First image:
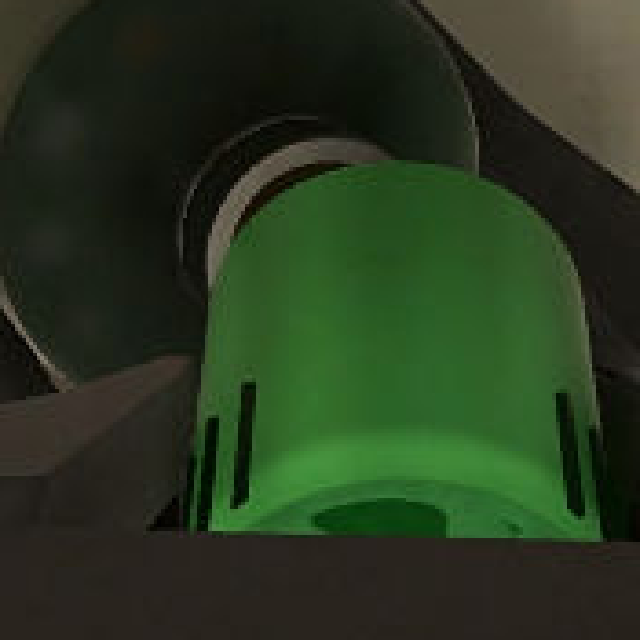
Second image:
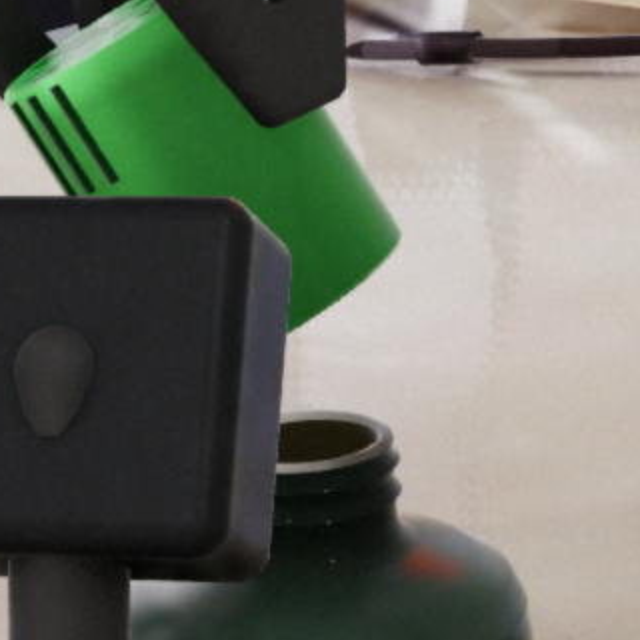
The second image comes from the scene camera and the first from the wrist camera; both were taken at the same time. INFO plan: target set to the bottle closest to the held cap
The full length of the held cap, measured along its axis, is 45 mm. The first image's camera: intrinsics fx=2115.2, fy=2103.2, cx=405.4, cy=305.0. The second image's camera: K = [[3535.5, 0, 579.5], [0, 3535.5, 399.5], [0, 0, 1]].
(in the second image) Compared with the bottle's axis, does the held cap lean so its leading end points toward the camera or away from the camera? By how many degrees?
Toward, 3°
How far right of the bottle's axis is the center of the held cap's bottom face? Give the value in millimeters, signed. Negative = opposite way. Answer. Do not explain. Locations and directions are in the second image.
-0.5
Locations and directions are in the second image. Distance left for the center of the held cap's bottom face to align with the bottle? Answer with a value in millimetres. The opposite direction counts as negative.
-0.5
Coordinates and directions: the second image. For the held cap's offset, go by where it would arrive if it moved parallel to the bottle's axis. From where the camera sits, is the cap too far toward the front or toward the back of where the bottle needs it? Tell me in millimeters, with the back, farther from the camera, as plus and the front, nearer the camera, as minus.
-0.7 mm
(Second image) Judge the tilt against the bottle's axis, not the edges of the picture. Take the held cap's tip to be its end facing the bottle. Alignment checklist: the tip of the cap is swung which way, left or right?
right
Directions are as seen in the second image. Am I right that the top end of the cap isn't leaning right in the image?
Yes
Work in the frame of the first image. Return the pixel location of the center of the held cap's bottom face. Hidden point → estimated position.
[396, 318]
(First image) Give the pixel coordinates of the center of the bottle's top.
[324, 256]
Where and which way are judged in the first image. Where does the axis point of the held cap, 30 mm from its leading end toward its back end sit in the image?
[399, 517]
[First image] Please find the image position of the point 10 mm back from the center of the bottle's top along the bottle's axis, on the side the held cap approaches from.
[357, 282]
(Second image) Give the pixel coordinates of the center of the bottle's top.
[304, 436]
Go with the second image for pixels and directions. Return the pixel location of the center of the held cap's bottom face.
[290, 301]
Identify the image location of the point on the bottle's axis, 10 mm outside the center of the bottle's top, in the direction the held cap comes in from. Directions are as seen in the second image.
[299, 368]
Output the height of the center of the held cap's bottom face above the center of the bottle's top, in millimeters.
20.1 mm
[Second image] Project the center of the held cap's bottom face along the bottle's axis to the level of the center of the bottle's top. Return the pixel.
[301, 438]
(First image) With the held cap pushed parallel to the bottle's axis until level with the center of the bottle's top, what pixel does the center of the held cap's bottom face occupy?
[325, 263]
